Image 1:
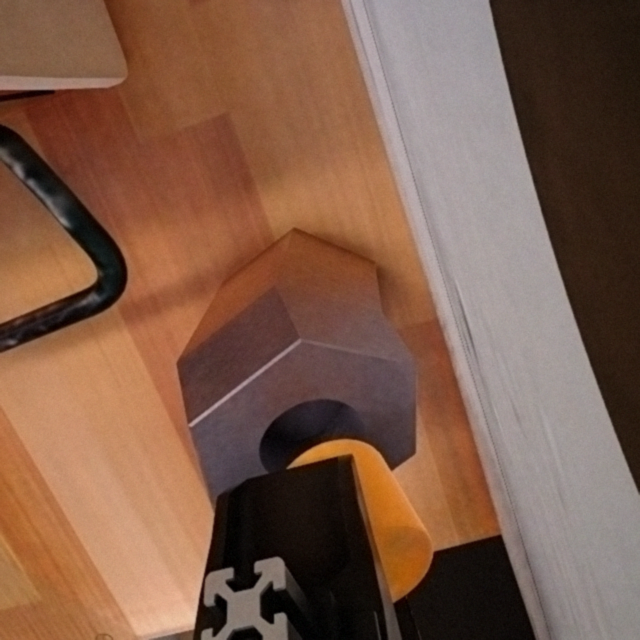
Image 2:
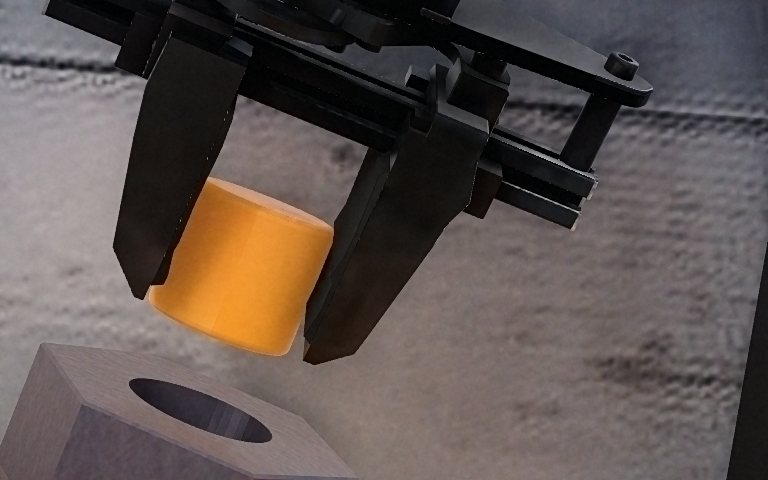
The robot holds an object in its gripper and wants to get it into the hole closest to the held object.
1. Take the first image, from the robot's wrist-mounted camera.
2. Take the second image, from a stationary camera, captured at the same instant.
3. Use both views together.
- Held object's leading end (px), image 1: (330, 481)
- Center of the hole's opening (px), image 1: (313, 442)
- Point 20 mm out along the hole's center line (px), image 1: (339, 505)
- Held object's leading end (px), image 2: (216, 328)
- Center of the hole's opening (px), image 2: (200, 409)
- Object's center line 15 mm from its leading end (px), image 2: (247, 252)
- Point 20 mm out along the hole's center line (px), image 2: (241, 310)
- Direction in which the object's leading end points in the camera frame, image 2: [-0.37, 0.92, 0.08]
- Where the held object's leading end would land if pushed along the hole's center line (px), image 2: (186, 404)
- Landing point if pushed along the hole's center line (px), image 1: (311, 434)

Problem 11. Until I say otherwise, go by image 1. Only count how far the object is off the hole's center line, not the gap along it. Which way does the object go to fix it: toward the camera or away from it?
Away from the camera, 2.8 mm.

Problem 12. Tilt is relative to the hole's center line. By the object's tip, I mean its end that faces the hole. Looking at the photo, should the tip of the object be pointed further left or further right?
It should be pointed further right.
